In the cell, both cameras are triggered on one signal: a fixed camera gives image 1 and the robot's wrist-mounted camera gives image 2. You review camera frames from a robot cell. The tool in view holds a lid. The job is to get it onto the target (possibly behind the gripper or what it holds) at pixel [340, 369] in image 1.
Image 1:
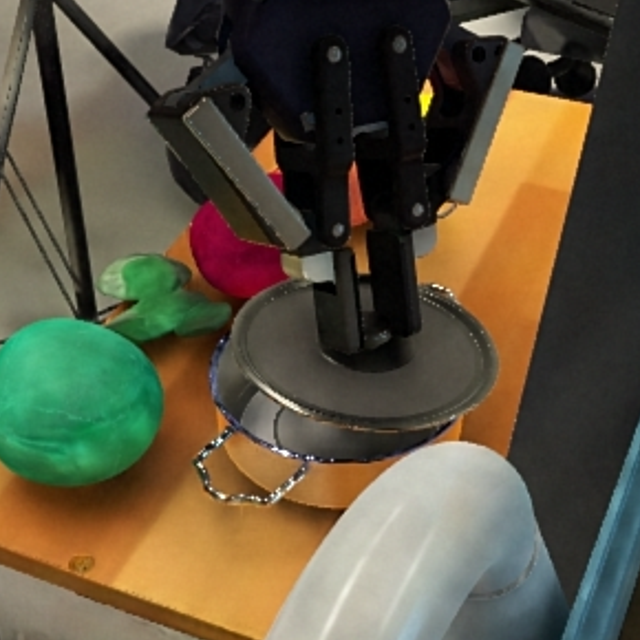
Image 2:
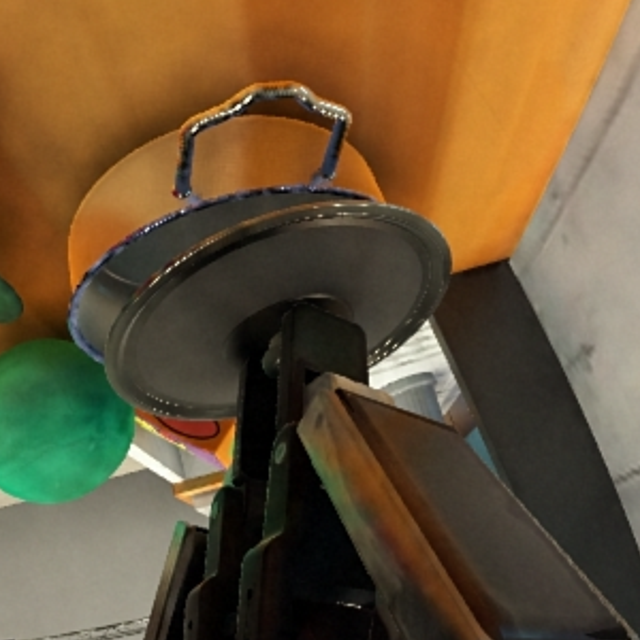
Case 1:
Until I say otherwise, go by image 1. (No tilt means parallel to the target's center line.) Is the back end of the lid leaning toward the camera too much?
No

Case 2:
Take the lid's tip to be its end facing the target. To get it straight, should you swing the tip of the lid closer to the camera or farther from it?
farther

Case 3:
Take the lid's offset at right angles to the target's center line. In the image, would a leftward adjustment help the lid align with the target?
Yes

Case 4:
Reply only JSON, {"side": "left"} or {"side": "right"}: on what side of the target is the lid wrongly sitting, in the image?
{"side": "right"}

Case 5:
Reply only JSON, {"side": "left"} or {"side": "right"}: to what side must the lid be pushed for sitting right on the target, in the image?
{"side": "left"}

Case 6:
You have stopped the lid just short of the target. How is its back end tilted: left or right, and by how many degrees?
Right, 5°

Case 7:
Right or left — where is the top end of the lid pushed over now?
It is pushed over to the right.

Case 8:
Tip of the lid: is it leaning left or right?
Left.
